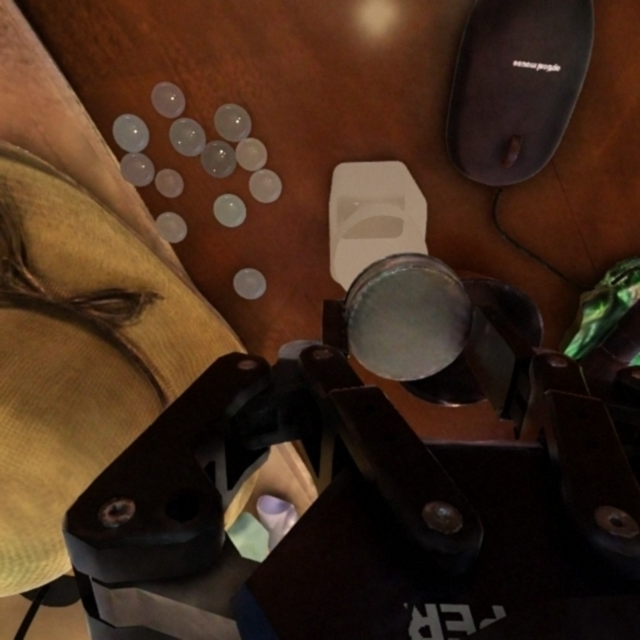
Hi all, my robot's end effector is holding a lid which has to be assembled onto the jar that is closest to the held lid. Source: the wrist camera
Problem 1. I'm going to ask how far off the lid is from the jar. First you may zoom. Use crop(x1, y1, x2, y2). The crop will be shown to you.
crop(230, 170, 500, 440)
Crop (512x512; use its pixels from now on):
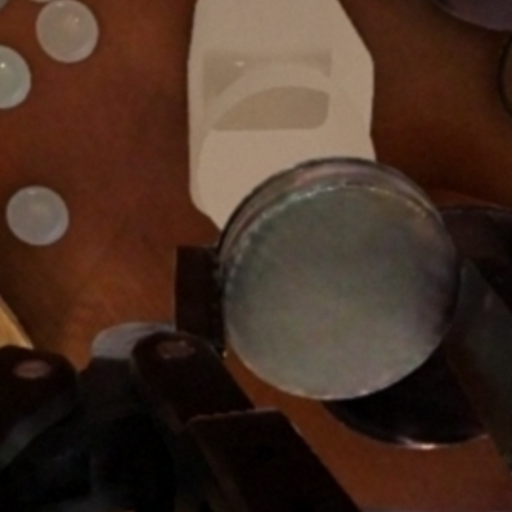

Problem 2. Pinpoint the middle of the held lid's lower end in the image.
(329, 270)

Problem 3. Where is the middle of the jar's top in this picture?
(285, 173)

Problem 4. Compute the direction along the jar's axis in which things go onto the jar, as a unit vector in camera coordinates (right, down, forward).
[0.04, -0.48, 0.88]

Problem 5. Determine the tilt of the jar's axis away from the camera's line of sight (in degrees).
22.5 degrees

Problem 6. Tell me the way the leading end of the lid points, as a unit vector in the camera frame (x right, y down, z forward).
[-0.01, -0.43, 0.90]

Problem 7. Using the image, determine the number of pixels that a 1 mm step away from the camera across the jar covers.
4.4

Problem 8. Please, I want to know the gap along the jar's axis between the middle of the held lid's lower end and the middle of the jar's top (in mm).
32 mm

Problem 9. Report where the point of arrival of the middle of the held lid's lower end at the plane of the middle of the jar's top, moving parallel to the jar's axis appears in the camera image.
(312, 201)

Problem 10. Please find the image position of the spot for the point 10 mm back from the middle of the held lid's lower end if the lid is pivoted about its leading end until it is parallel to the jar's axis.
(335, 296)

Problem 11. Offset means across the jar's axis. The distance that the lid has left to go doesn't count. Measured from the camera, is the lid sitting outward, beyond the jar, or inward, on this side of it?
Outward

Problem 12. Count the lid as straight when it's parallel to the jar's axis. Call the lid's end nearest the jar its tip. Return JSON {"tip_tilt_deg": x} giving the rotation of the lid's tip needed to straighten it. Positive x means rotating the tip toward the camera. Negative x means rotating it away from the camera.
{"tip_tilt_deg": 2.4}

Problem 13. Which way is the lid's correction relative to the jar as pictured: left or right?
Left

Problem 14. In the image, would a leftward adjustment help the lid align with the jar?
Yes
